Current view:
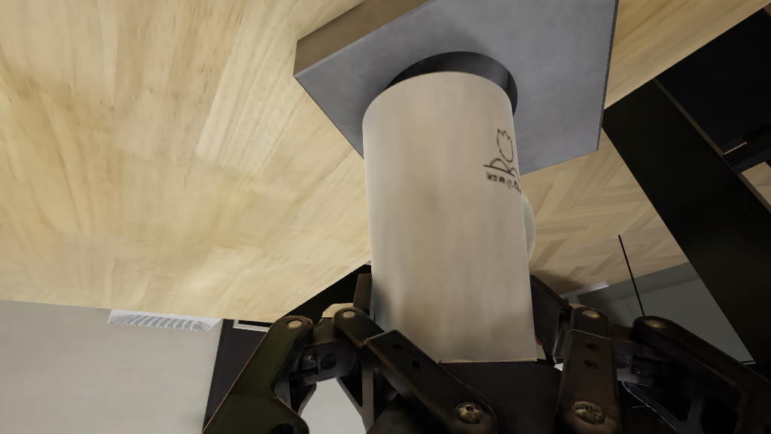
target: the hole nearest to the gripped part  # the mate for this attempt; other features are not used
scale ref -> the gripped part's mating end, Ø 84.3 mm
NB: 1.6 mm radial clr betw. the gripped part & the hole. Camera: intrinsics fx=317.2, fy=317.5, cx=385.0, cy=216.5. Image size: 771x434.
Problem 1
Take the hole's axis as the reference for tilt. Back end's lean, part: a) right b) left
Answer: b

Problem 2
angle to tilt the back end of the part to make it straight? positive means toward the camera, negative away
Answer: +11°

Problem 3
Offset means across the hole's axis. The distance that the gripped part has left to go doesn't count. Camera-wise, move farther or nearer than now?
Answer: Farther

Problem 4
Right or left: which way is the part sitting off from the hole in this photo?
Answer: left

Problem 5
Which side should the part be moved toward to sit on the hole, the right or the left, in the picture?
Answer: right
